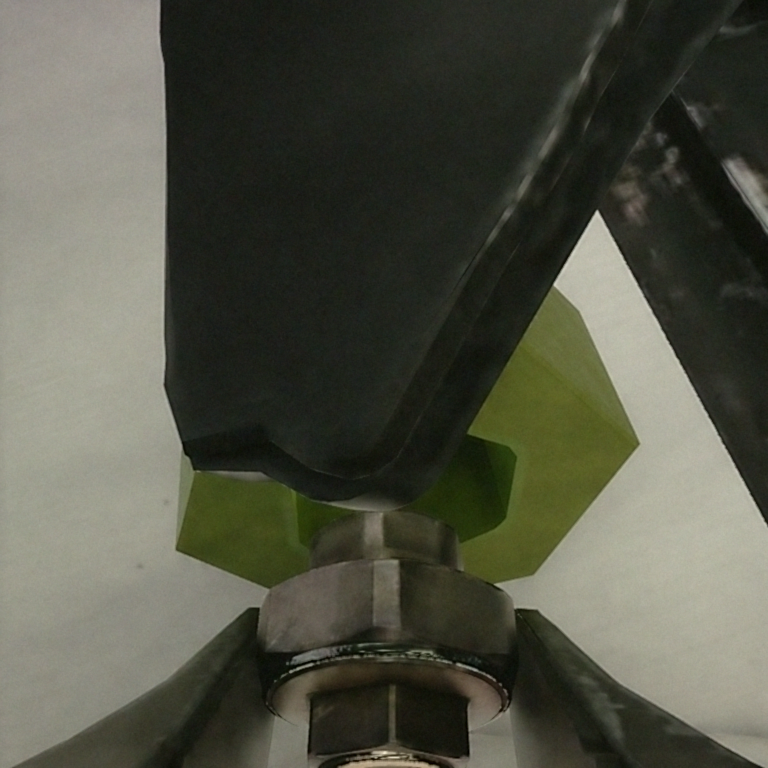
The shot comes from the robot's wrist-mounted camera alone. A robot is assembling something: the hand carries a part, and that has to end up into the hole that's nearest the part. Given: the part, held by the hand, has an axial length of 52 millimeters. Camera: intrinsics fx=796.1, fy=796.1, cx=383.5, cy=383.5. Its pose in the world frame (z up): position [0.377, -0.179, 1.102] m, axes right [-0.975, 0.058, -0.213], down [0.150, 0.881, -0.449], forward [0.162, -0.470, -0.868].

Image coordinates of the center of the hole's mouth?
x=404, y=500

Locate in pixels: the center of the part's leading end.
x=387, y=542

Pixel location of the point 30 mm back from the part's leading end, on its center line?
x=386, y=715

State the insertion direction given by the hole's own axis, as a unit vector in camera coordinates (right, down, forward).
[-0.13, -0.71, 0.69]

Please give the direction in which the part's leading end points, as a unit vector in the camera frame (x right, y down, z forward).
[0.01, -0.76, 0.65]

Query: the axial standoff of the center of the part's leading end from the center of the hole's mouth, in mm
8.9 mm

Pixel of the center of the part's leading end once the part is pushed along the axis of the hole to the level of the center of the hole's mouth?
x=381, y=502

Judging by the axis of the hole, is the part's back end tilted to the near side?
No

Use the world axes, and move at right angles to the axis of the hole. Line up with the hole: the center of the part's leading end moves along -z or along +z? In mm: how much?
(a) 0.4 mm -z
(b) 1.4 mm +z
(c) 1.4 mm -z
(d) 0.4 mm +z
c

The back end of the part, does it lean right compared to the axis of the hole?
No

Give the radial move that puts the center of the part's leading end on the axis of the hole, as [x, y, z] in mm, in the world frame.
[-4.1, -0.2, -1.4]

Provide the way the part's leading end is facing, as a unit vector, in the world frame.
[-0.02, -0.97, -0.23]

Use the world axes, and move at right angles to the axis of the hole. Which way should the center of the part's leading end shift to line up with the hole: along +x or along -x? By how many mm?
-x, 4.1 mm

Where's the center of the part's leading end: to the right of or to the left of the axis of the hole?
Left

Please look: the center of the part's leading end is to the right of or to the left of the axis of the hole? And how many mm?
Left, 4.3 mm

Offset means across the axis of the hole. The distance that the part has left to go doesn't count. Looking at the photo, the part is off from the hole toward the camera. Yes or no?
Yes

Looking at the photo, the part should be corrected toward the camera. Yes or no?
No
